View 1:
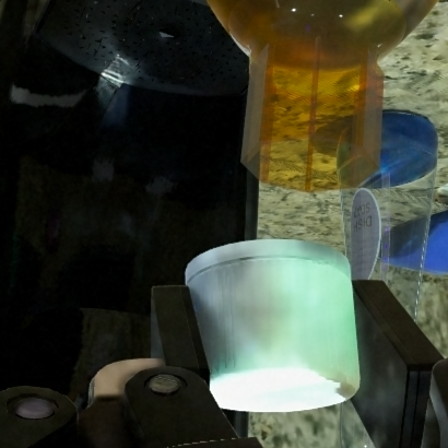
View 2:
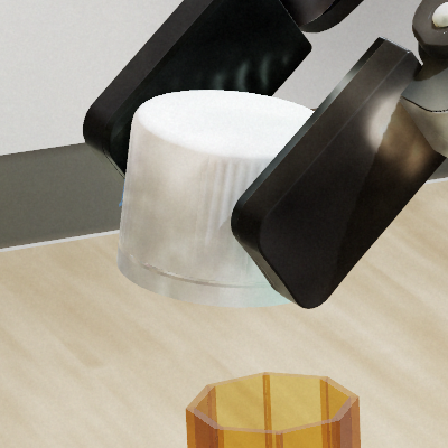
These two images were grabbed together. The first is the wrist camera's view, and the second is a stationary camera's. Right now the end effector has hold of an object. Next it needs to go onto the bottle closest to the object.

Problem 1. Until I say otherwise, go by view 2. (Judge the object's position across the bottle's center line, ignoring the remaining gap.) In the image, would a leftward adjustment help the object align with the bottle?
No
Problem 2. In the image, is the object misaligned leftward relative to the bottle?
Yes
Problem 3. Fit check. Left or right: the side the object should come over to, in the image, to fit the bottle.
Right
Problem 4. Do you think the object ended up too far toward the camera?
No
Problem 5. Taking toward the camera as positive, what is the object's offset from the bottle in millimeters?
-1.9 mm
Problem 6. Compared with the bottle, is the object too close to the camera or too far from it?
Too far
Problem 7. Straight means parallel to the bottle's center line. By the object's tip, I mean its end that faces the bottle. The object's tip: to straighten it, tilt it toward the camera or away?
Toward, by 2°.
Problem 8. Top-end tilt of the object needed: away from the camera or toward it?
The top end needs tilting 2° away from the camera.
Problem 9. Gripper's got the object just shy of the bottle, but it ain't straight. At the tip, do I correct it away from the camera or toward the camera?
Toward
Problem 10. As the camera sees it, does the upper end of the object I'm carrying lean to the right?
Yes
